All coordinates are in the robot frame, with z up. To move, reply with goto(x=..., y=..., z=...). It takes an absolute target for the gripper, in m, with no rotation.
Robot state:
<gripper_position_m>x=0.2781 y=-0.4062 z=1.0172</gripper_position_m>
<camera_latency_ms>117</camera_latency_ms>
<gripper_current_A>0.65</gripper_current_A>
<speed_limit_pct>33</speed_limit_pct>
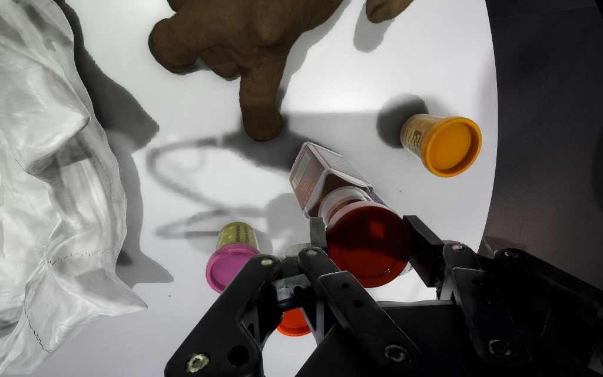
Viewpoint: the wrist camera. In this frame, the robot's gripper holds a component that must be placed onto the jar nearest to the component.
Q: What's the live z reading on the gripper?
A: 1.0172 m
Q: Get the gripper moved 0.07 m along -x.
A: goto(x=0.2081, y=-0.4062, z=1.0172)
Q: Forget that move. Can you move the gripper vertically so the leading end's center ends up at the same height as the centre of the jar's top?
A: goto(x=0.2781, y=-0.4062, z=0.9888)
